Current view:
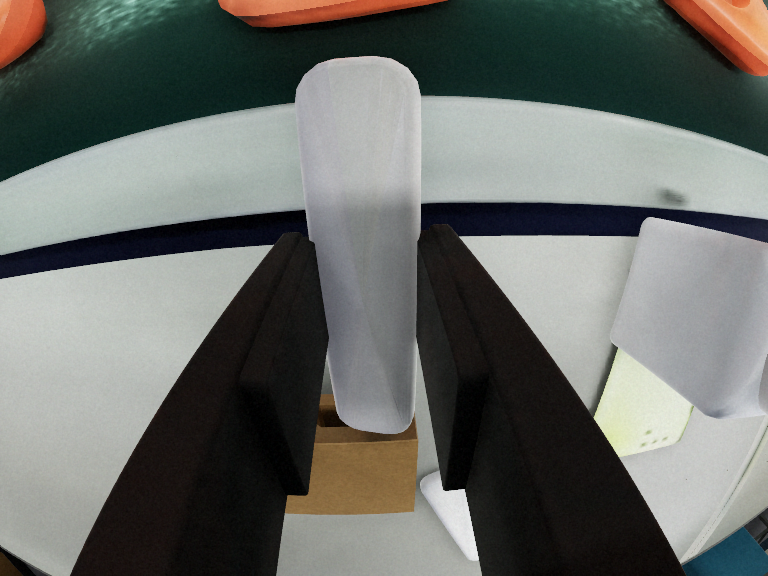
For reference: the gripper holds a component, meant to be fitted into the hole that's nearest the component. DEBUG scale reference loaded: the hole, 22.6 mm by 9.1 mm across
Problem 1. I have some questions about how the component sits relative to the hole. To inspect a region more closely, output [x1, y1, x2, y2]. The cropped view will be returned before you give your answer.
[210, 150, 570, 510]
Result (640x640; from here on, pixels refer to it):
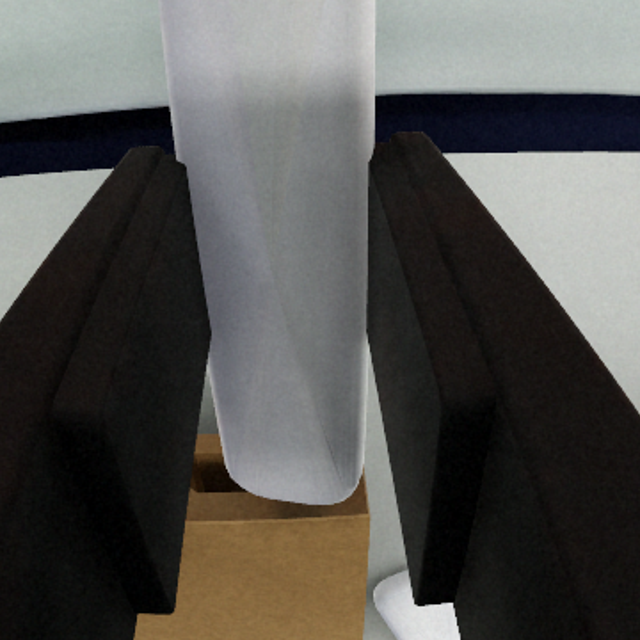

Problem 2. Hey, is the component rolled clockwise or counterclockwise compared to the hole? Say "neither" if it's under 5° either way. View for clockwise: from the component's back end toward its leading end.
Clockwise

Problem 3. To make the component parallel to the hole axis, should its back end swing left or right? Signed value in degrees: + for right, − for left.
0

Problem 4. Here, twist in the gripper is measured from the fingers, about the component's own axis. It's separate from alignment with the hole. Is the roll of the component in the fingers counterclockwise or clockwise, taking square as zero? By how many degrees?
13° clockwise

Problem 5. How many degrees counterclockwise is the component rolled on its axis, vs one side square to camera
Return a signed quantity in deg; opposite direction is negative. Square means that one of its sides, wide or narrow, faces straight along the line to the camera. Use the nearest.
-15

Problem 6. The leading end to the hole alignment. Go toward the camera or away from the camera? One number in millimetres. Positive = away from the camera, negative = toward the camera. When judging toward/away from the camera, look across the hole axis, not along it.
10

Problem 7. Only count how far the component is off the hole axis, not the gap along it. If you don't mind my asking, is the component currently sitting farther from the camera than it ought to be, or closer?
closer

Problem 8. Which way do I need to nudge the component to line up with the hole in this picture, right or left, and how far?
Left, 7 mm

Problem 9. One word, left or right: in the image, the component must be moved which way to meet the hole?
left

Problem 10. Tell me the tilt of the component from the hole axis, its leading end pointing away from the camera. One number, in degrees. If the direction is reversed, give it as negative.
1
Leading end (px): [295, 490]
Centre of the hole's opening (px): [251, 471]
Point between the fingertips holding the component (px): [282, 237]
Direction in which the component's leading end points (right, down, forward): [0.03, 0.85, 0.53]
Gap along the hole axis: 7 mm
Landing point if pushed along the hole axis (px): [297, 514]
